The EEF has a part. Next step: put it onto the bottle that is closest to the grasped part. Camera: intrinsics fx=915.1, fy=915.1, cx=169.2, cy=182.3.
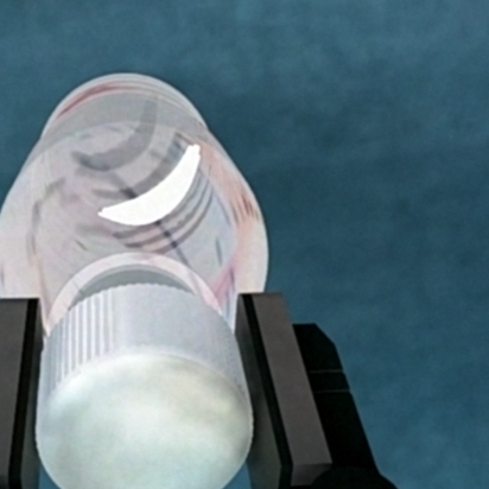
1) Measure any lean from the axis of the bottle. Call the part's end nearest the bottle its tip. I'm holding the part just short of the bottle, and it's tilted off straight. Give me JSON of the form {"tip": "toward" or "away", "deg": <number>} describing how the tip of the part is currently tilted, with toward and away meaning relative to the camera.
{"tip": "toward", "deg": 14}
